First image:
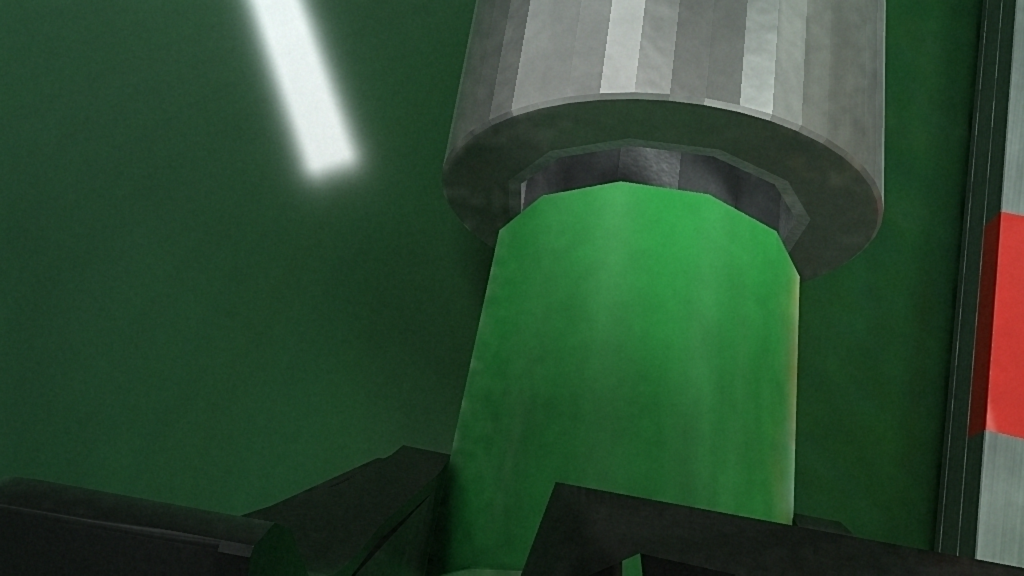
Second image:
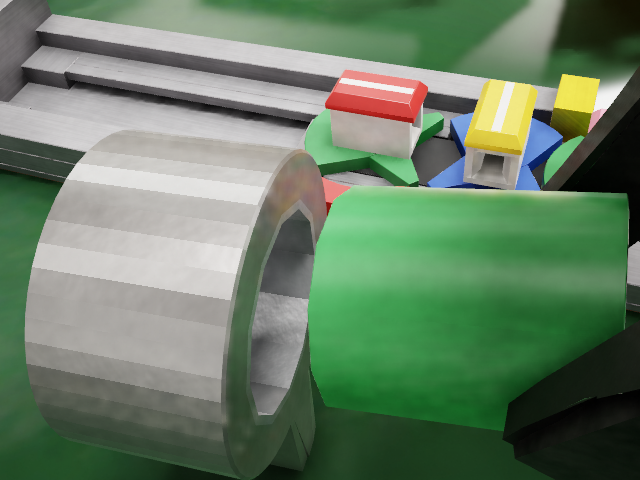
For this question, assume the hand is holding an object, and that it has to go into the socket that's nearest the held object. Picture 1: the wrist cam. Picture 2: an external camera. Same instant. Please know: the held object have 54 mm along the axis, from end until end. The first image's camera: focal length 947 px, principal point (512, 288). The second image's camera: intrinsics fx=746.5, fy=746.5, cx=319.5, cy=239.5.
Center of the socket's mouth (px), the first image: (652, 217)
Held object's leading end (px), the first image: (642, 272)
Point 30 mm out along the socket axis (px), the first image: (635, 380)
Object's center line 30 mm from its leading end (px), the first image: (620, 450)
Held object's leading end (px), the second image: (347, 297)
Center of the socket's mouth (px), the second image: (285, 312)
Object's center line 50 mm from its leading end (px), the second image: (597, 318)
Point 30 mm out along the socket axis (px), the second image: (414, 334)
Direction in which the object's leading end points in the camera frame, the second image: [-0.93, -0.05, 0.35]
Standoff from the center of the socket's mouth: 15.8 mm
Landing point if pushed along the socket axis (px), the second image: (277, 285)
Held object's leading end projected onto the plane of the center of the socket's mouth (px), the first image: (652, 184)
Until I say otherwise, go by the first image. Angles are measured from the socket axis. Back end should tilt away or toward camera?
away
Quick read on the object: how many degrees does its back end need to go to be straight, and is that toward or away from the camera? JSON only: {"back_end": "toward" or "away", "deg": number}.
{"back_end": "away", "deg": 9}
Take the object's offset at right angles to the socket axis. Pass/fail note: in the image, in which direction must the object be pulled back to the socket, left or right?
Right
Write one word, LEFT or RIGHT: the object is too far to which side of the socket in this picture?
LEFT
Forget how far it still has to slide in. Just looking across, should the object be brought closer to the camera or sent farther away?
farther away
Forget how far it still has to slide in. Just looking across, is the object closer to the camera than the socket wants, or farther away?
closer
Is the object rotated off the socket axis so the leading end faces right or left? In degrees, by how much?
Right, 1°
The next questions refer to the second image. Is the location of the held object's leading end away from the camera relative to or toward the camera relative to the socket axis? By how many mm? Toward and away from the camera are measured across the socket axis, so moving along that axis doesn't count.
Toward, 10.7 mm
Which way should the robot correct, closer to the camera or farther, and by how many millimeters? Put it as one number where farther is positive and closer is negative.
+10.7 mm
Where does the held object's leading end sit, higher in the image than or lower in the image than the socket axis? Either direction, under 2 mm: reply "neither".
Higher
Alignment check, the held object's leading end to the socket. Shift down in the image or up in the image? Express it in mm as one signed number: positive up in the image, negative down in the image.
-5.6
